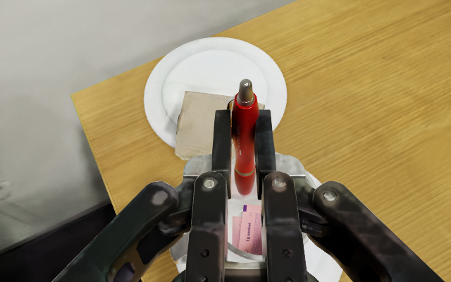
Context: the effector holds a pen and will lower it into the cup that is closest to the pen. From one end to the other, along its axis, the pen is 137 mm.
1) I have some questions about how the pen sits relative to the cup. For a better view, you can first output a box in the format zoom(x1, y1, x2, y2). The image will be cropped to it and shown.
zoom(130, 62, 350, 282)
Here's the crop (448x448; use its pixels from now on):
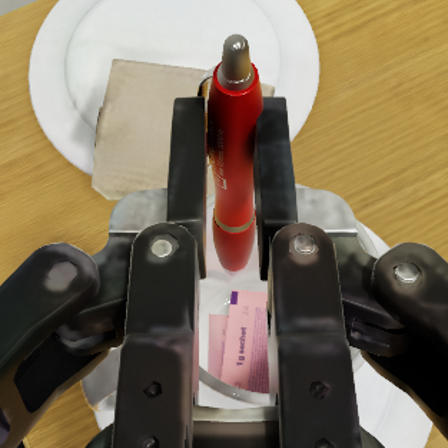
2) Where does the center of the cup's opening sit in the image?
[270, 283]
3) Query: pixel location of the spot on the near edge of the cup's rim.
[259, 393]
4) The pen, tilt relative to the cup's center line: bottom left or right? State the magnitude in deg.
Right, 1°
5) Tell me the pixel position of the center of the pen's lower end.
[233, 271]
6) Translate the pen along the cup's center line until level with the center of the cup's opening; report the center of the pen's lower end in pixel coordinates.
[232, 292]
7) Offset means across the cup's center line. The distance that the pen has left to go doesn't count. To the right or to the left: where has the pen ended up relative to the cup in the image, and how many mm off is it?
To the left, 14 mm
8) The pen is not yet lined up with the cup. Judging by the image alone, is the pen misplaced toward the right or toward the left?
Toward the left
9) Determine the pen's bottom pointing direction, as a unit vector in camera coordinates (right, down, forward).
[0.04, 0.46, 0.89]
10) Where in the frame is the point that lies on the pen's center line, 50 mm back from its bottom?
[234, 215]
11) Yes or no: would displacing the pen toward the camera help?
No
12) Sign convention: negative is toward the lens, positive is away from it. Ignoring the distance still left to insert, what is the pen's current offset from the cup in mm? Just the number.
-5
